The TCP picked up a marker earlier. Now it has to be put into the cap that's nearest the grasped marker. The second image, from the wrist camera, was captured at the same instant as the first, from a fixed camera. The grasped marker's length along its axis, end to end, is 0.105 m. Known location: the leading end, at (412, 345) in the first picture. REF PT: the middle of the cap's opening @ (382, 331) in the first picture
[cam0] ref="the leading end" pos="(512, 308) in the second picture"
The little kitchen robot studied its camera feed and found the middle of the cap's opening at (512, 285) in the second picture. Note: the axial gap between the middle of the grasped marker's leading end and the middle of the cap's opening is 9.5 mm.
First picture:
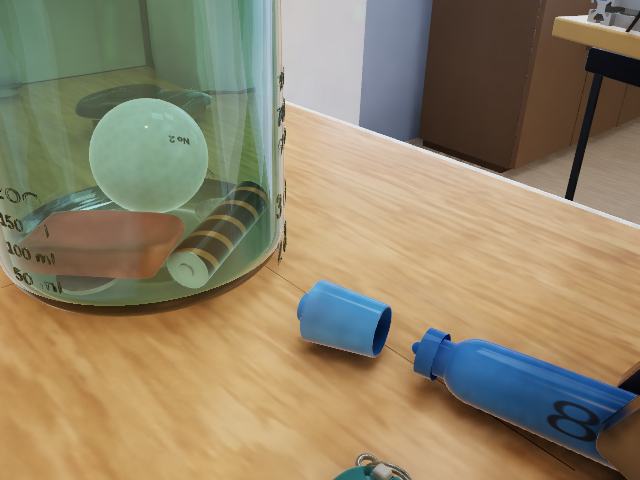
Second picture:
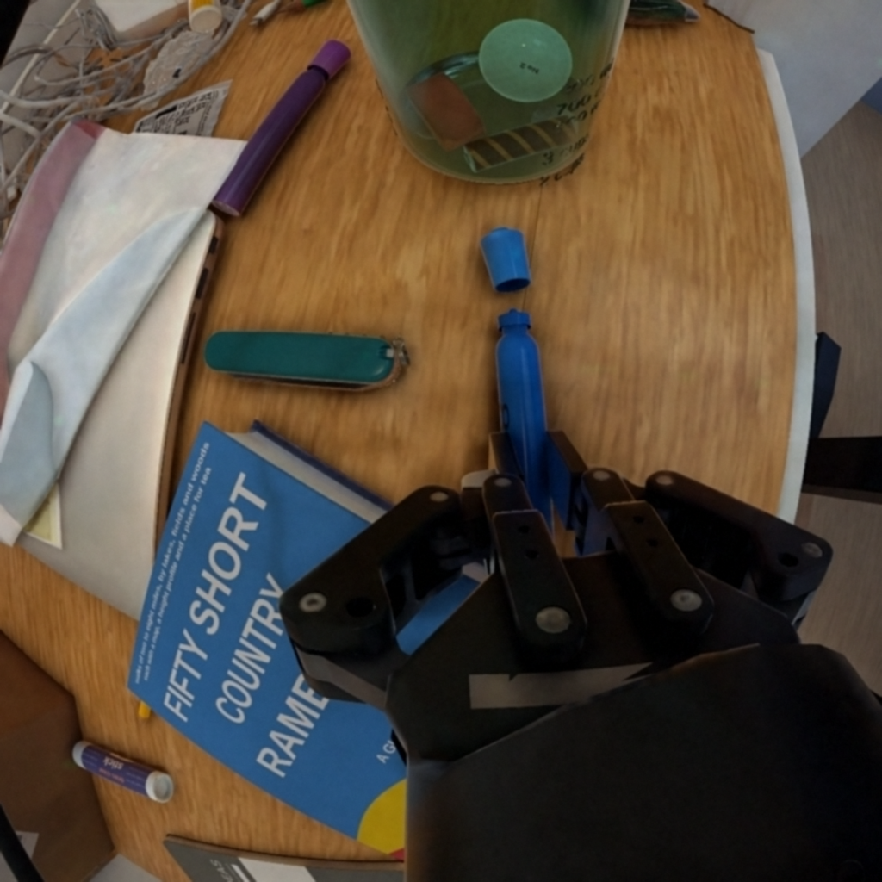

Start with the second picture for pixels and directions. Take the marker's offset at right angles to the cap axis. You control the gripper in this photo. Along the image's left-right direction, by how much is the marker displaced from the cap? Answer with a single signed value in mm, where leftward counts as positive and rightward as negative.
+2.1 mm
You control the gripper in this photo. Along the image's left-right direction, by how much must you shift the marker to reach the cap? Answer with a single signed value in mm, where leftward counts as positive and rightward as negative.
-2.1 mm
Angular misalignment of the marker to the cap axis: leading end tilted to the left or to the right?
right
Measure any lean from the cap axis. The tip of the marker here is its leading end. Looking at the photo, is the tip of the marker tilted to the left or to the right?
To the right.
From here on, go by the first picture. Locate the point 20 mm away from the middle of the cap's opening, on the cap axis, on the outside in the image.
(452, 353)
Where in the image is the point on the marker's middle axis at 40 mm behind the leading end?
(564, 407)
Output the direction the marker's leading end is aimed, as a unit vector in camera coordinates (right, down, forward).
[-0.84, -0.28, 0.47]
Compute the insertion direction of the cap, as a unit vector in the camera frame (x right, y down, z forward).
[-0.89, -0.24, 0.39]
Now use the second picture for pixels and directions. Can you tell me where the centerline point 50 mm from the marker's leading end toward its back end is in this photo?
(524, 434)
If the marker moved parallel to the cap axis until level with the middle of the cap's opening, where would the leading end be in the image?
(507, 286)
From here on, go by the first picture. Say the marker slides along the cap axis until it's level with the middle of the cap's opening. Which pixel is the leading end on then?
(379, 335)
